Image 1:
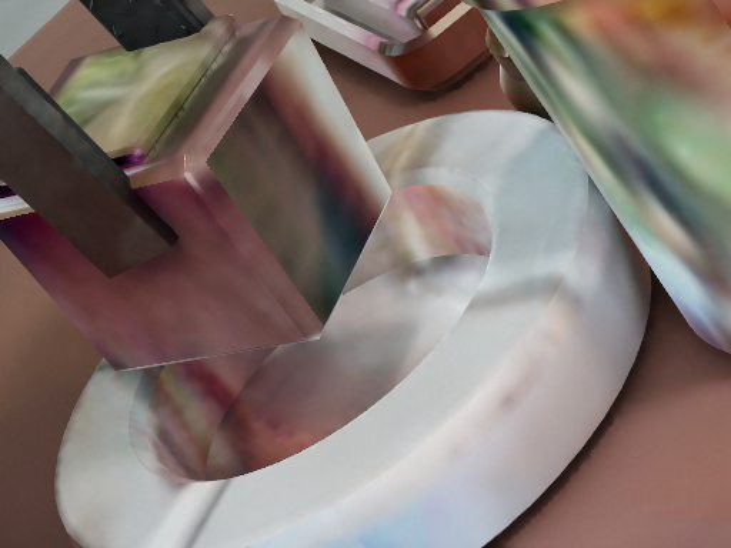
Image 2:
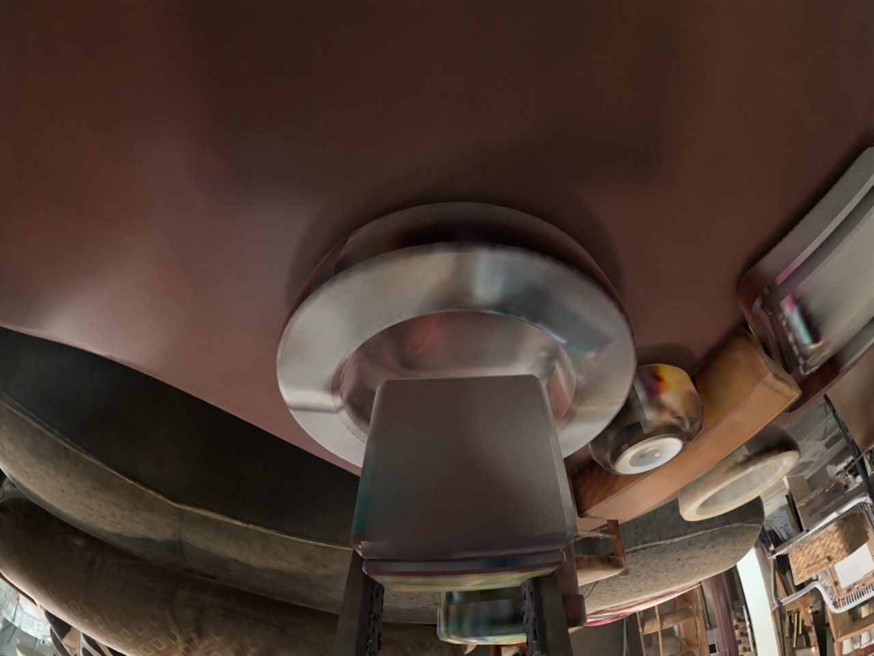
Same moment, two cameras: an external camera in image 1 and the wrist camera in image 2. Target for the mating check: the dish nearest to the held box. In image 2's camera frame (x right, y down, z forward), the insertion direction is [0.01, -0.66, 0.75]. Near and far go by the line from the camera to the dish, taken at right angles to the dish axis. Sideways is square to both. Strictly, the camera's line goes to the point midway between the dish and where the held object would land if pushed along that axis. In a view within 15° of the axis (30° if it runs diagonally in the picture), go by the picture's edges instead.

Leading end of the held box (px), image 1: (257, 292)
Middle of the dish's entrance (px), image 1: (308, 318)
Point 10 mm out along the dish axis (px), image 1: (285, 289)
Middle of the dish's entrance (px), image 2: (458, 409)
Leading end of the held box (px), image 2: (458, 421)
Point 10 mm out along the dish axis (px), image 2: (459, 428)
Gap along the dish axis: 11.6 mm
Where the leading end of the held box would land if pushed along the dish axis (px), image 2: (457, 397)
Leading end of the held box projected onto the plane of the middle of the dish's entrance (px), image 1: (283, 324)
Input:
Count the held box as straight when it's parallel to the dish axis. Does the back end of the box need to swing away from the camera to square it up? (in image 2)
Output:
No
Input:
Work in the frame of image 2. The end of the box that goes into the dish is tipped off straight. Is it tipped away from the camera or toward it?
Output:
toward
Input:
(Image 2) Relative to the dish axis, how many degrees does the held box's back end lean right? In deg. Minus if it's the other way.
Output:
1.3
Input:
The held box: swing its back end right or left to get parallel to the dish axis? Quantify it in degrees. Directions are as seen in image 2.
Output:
1.3° left
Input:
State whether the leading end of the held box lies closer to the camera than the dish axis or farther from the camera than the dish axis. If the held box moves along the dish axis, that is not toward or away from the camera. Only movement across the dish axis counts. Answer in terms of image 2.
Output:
Closer
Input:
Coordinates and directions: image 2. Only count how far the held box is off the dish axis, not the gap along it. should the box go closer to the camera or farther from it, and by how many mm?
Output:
farther from the camera, 8.1 mm
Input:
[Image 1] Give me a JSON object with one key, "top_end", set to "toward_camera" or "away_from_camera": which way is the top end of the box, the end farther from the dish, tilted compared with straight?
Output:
{"top_end": "toward_camera"}
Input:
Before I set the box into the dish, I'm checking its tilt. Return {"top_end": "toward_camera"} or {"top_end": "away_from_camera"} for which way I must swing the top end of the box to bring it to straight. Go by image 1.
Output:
{"top_end": "away_from_camera"}
